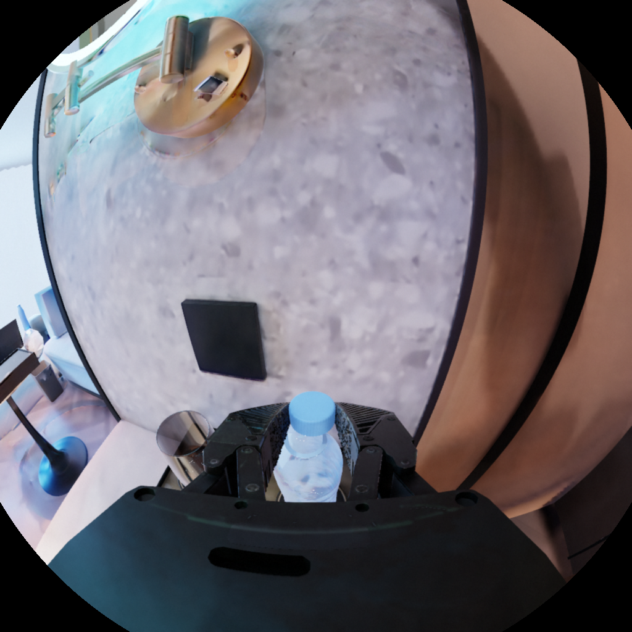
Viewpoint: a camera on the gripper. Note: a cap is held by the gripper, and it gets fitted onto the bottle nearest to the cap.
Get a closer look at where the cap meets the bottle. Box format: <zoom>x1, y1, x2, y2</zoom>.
<zoom>260, 380, 360, 480</zoom>
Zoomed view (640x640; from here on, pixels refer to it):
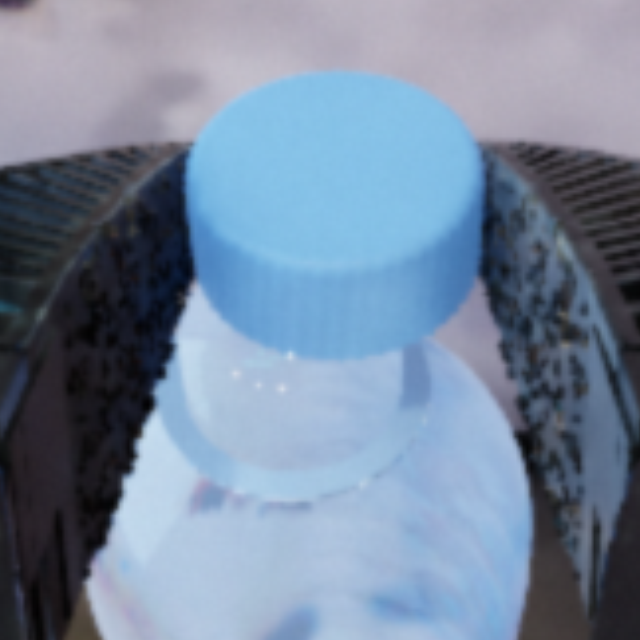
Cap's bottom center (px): (337, 252)
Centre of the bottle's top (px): (289, 332)
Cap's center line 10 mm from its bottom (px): (334, 187)
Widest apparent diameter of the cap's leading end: 287 px
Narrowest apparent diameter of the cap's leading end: 205 px
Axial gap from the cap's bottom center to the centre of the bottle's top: 15 mm
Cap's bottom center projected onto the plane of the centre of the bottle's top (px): (340, 331)

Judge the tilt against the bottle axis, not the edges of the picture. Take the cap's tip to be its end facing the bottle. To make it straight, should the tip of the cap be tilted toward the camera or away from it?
The tip should be tilted 4° away from the camera.

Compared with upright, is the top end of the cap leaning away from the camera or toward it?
away

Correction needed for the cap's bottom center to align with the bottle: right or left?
Left
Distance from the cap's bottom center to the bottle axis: 6 mm
